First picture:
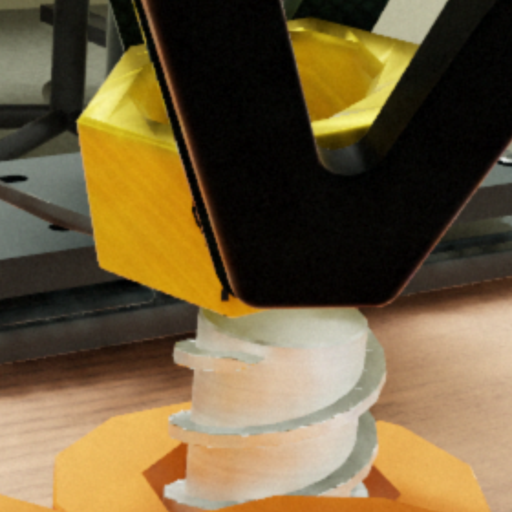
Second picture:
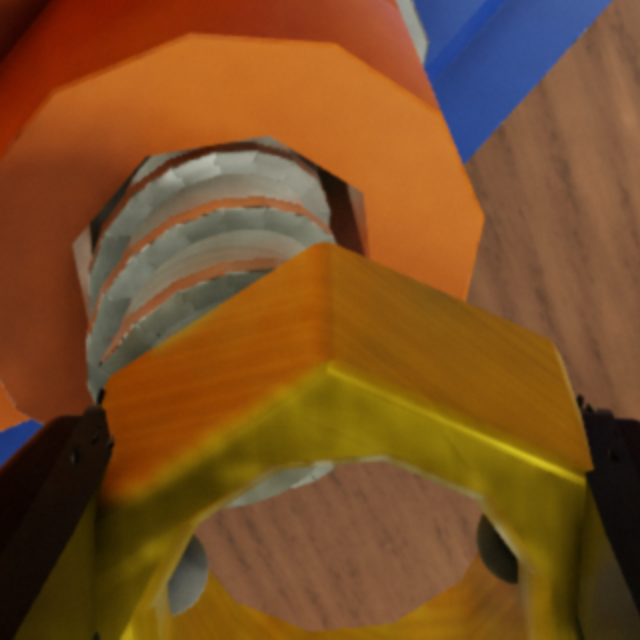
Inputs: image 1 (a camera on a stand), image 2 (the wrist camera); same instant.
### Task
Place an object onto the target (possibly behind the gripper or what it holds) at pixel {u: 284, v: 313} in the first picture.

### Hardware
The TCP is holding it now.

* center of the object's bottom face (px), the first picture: [271, 232]
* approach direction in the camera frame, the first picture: [-0.09, 0.94, 0.32]
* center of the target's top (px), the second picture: [231, 424]
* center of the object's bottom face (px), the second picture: [340, 476]
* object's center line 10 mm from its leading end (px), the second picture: [343, 576]
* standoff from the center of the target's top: 5.8 mm
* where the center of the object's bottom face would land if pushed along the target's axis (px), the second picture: [328, 413]
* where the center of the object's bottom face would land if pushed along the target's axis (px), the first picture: [267, 289]
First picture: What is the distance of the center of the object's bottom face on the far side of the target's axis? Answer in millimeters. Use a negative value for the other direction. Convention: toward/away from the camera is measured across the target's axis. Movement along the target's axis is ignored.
6.5
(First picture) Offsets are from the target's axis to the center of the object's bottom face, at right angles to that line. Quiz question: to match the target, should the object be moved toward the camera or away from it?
Toward it
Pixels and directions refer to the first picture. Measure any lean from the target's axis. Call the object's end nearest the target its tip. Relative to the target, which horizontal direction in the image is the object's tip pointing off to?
Right
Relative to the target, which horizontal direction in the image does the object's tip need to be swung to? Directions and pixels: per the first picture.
Left
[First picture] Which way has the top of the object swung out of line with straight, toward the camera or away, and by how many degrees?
Toward the camera, 10°
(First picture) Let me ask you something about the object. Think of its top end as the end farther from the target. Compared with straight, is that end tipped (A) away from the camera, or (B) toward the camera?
B
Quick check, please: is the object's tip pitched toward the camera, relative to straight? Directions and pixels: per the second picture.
No
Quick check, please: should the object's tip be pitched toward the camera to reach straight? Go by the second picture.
Yes
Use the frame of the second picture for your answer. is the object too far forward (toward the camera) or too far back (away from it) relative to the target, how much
too far back, 0.8 mm
